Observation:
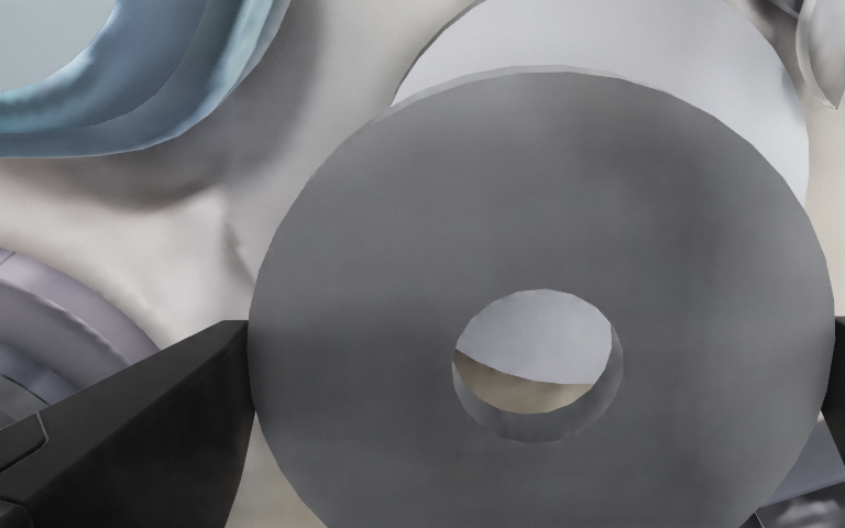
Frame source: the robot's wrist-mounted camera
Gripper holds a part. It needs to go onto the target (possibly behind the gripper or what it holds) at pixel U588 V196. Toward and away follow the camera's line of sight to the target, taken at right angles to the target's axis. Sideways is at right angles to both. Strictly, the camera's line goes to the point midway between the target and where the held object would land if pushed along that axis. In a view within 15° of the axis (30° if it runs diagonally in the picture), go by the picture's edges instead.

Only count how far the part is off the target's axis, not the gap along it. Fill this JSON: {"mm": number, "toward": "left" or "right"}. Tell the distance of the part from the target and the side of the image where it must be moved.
{"mm": 16, "toward": "right"}

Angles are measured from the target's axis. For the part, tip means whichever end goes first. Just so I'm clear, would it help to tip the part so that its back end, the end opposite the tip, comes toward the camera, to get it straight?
No

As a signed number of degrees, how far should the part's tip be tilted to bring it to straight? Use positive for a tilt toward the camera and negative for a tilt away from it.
+3°

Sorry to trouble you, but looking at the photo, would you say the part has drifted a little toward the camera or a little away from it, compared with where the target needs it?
away
